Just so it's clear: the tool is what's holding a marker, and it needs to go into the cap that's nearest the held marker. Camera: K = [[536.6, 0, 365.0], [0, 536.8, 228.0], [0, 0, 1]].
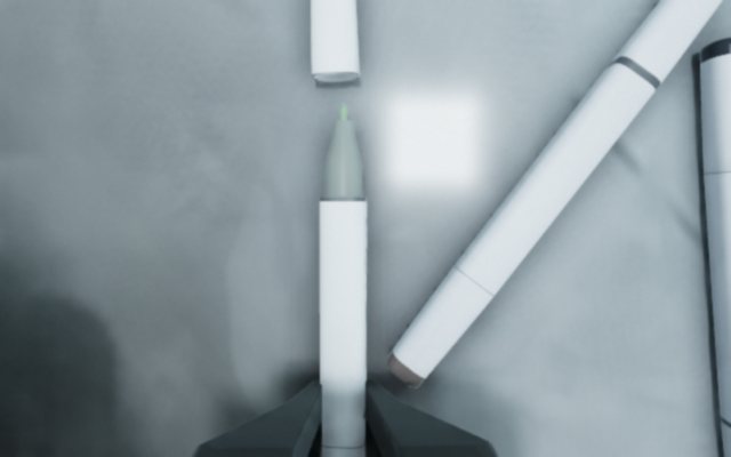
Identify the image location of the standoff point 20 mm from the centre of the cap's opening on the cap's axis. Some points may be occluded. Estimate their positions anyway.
(338, 142)

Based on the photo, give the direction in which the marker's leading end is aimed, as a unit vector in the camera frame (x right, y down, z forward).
[0.00, -1.00, -0.05]

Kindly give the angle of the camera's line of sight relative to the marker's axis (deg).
80

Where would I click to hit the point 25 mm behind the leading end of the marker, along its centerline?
(343, 182)

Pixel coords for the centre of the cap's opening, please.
(336, 77)

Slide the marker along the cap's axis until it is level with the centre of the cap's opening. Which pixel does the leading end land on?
(342, 77)

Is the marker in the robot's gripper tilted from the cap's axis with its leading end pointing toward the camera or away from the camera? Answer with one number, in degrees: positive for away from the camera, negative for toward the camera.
0

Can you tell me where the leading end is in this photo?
(343, 102)

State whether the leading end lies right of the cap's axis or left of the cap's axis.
Right

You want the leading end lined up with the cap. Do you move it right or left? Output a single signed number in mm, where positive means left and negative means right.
2.1
